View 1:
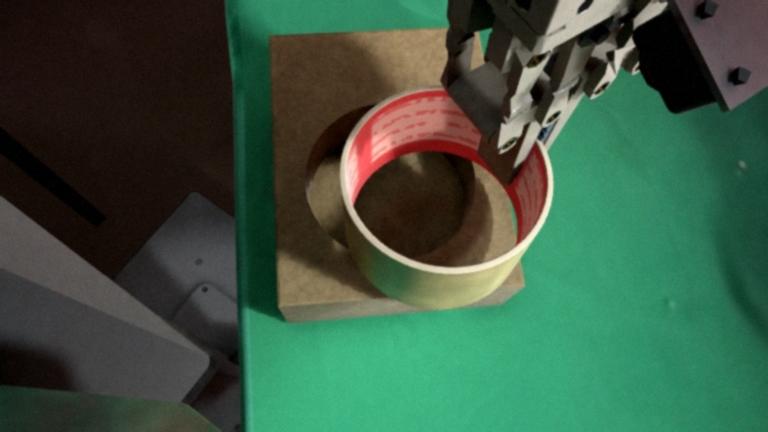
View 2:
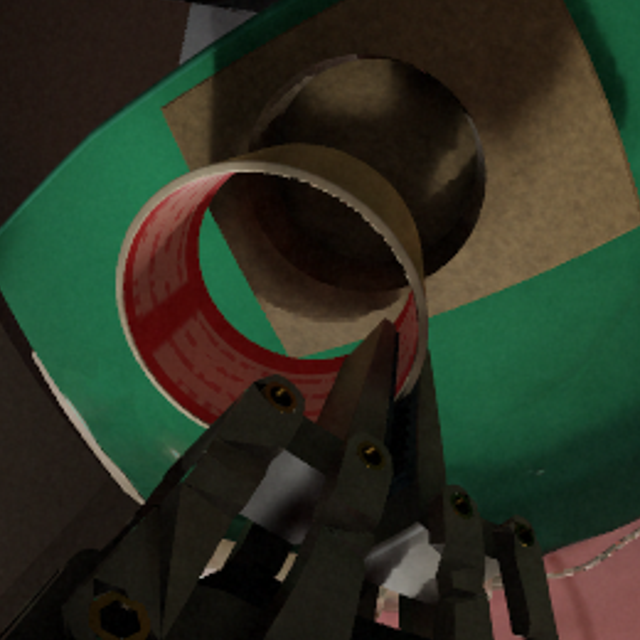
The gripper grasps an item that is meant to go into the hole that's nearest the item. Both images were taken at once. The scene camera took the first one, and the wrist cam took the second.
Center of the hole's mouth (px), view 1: (390, 177)
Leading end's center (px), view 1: (433, 223)
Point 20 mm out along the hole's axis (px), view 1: (393, 160)
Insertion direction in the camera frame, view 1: [-0.05, 0.34, 0.94]
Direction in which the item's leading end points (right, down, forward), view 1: [-0.02, 0.41, 0.91]
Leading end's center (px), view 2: (301, 263)
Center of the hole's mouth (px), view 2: (361, 179)
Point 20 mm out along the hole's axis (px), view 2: (351, 194)
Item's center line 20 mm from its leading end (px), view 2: (286, 285)
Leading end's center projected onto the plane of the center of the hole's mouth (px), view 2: (309, 251)
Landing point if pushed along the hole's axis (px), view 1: (430, 230)
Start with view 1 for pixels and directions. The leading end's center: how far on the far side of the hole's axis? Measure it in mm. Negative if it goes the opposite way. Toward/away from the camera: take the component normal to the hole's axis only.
-21.2
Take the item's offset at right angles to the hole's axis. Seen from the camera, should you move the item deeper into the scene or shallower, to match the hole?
Deeper
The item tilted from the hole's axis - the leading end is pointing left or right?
Right
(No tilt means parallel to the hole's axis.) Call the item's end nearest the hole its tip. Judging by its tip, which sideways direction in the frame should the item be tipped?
Left
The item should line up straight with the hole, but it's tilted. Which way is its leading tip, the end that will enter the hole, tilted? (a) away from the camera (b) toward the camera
b
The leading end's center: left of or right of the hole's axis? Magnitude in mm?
25.3 mm right
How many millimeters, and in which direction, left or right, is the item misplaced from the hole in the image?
25.3 mm, right
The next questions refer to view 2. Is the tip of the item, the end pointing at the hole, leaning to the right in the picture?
No
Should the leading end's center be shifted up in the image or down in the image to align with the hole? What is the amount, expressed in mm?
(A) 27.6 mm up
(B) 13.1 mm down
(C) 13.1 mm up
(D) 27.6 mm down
A
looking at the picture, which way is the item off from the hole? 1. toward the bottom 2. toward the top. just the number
1
